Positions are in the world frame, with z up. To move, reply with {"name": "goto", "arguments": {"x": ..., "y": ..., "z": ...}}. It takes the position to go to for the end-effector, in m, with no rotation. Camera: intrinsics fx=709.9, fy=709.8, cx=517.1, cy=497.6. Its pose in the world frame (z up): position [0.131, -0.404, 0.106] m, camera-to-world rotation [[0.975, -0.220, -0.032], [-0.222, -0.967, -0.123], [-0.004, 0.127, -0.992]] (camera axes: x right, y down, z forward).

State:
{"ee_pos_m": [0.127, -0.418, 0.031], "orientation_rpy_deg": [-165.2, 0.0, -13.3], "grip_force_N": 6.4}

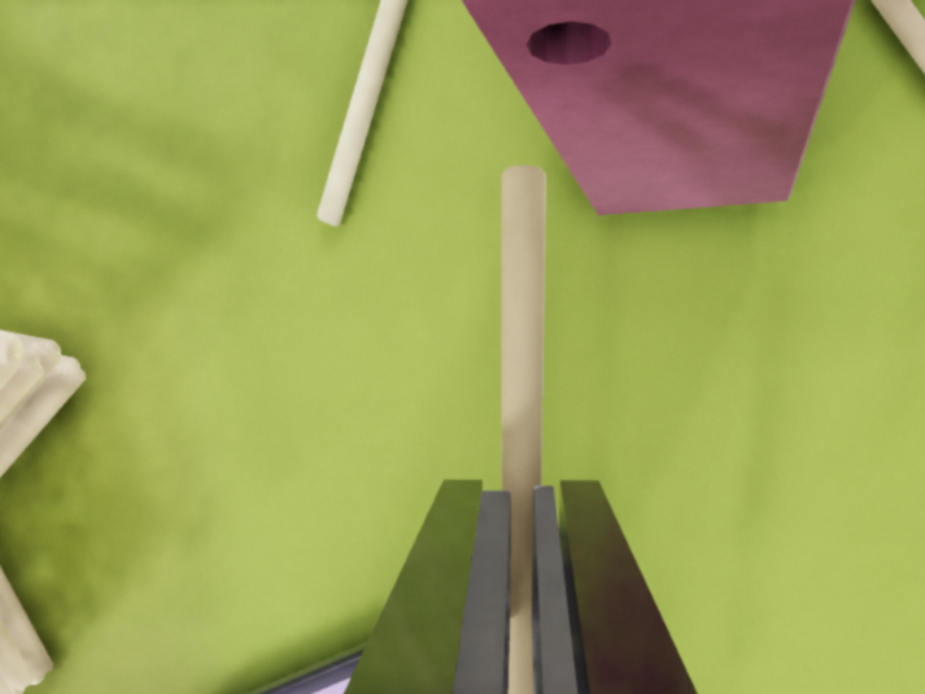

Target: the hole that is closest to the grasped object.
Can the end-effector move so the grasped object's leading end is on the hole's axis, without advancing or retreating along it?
{"name": "goto", "arguments": {"x": 0.131, "y": -0.419, "z": 0.029}}
